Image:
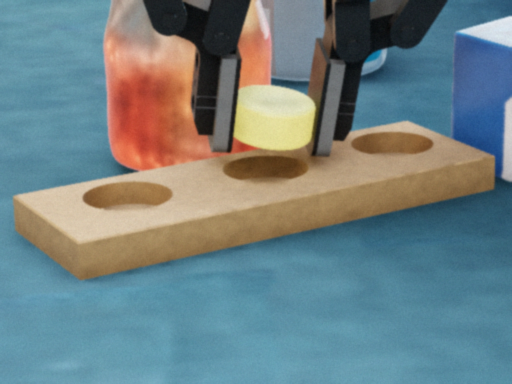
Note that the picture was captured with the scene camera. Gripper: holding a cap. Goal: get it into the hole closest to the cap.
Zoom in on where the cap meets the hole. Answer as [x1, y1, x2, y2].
[170, 90, 330, 250]
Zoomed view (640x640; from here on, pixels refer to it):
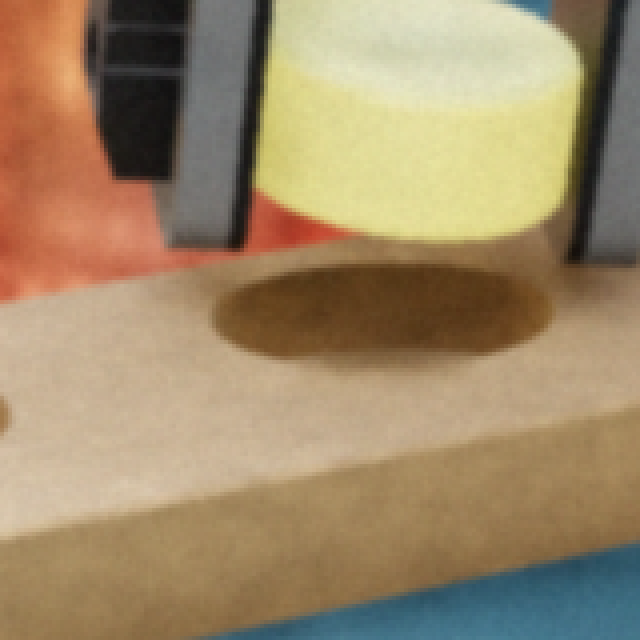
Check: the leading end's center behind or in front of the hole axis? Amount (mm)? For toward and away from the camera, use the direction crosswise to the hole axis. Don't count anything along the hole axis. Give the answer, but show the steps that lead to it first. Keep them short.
Leading end at (398,180), hole at (382,314)
Gap along the axis ≈ 11.1 mm
Pushed straight in, it lands at (400,300)
Its miss has a component of 12.8 px away from the viewer
Scale that way ≈ 3.45 px/mm
Offset = 12.8 / 3.45 = 3.7 mm
Answer: Behind, 3.7 mm
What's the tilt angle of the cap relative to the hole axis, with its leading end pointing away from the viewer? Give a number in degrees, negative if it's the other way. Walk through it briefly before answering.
Leading end at (398,180)
10 mm back along its center line: (412,75)
If it were straight, that would be at (395,71)
The difference has a component of 2.8 px toward the viewer
At about 3.09 px/mm, that's 2.8 / 3.09 = 0.9 mm
Its rear end leans asin(0.9 / 10) = 5° that way, so its leading end points away from the viewer
Answer: 5
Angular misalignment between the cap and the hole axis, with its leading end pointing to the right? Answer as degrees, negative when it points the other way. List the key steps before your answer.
Leading end at (398,180)
10 mm back along its center line: (412,75)
If it were straight, that would be at (395,71)
The difference has a component of 16.8 px to the right
At about 11.42 px/mm, that's 16.8 / 11.42 = 1.5 mm
Its rear end leans asin(1.5 / 10) = 9° that way, so its leading end points to the left
Answer: -9
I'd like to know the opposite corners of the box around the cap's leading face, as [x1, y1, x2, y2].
[233, 117, 562, 246]
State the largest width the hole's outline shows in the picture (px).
345 px
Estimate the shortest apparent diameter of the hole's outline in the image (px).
105 px
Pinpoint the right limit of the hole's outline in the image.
(555,310)
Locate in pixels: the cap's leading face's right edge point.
(562,199)
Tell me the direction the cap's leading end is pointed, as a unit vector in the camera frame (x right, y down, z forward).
[-0.13, 0.91, 0.40]
